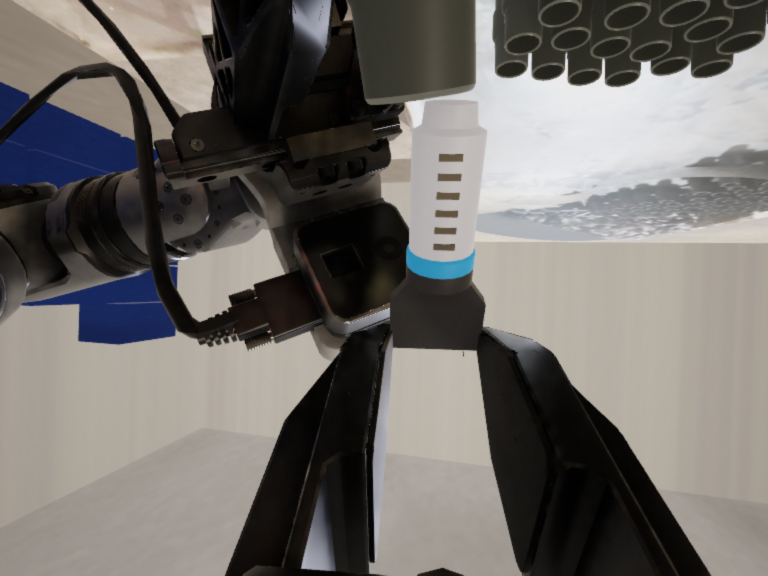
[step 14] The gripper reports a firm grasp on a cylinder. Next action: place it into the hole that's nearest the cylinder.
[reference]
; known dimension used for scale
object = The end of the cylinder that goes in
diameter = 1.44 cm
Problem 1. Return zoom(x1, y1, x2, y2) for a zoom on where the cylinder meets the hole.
zoom(310, 50, 610, 350)
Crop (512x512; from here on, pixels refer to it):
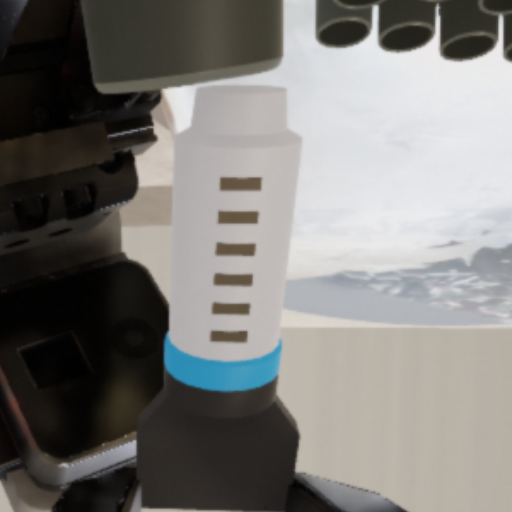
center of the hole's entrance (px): (187,78)
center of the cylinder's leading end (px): (241,88)
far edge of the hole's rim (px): (189,73)
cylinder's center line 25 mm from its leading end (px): (226,301)
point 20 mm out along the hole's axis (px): (202,253)
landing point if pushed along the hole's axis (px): (240,71)
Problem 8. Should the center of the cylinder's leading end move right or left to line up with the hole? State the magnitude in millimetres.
5.9 mm left
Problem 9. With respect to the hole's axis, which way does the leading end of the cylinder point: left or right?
right
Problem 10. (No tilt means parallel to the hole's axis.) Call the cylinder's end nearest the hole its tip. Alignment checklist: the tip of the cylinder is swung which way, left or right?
right
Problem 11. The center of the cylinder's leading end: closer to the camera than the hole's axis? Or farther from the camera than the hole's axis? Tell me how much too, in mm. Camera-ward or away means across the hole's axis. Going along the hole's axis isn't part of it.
Can't tell exactly from this view: probably between 4.0 mm closer and 7.0 mm farther. A closer look or another angle would help.
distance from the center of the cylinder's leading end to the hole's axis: 5.9 mm
